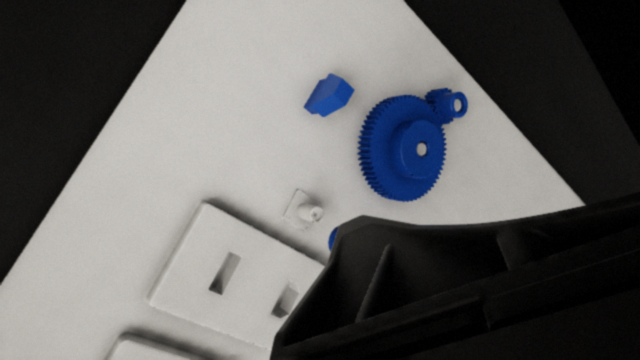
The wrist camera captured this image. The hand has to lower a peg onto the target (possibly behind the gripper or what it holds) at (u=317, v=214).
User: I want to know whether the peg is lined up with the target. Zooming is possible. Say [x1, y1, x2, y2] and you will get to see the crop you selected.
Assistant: [250, 170, 370, 290]
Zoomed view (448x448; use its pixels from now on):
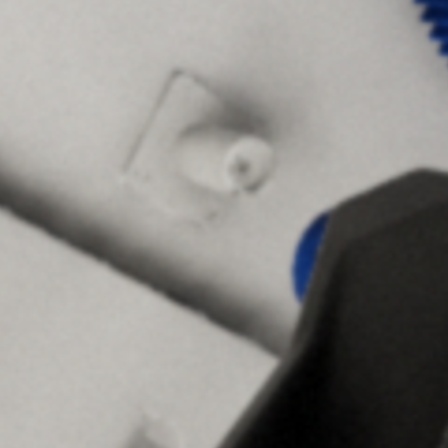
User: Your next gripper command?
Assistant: Shift the peg 8.3 mm up in the image and 5.5 mm away from the camera. Then slide it straight on.
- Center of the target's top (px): (252, 167)
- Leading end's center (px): (341, 265)
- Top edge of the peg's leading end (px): (357, 205)
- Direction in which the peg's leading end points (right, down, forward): [-0.55, -0.04, 0.83]
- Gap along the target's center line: 32.2 mm
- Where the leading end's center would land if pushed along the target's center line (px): (200, 218)
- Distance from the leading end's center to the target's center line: 10.0 mm
